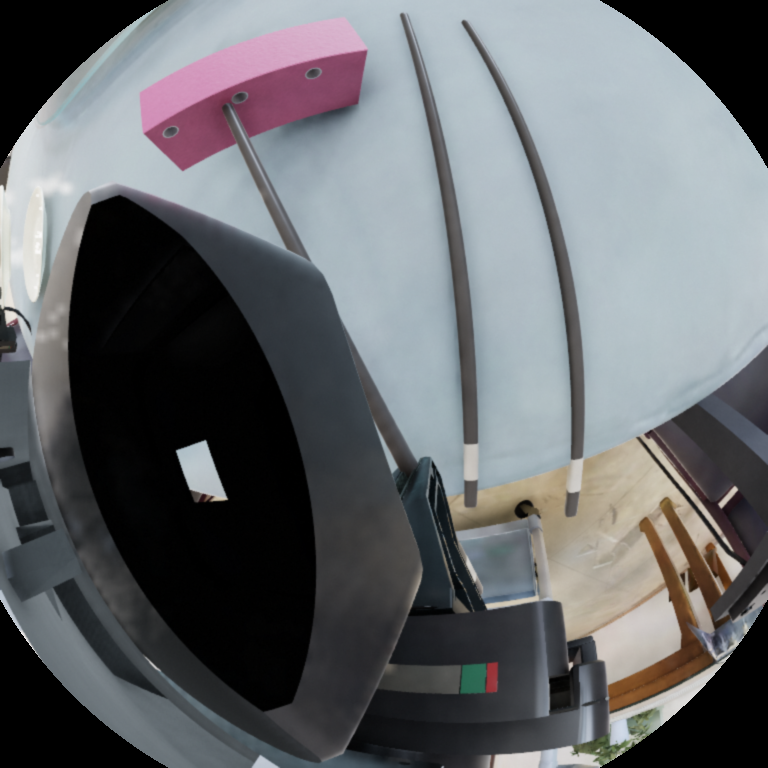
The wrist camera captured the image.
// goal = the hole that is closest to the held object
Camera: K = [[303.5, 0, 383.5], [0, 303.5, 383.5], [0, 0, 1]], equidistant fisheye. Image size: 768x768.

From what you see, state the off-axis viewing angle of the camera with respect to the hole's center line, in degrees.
44°
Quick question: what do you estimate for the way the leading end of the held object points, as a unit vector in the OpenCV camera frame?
[-0.43, -0.85, -0.32]
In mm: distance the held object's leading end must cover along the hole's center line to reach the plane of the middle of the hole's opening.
1 mm
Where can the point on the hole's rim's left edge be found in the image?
(232, 100)
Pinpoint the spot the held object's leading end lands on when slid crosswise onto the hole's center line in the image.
(240, 98)
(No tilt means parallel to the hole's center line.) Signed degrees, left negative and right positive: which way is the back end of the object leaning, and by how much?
+5°
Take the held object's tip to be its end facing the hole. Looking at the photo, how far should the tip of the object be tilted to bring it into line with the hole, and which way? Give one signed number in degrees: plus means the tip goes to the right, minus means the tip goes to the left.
5°
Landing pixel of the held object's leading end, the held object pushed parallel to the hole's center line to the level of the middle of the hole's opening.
(225, 104)
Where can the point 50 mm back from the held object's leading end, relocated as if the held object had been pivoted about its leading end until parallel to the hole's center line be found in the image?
(259, 204)
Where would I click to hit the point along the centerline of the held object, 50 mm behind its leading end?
(272, 202)
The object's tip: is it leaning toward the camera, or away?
toward
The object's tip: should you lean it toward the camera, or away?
away
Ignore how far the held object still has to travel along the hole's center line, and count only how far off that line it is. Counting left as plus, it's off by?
6 mm
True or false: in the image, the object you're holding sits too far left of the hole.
True
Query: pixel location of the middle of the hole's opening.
(239, 97)
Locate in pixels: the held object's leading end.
(226, 105)
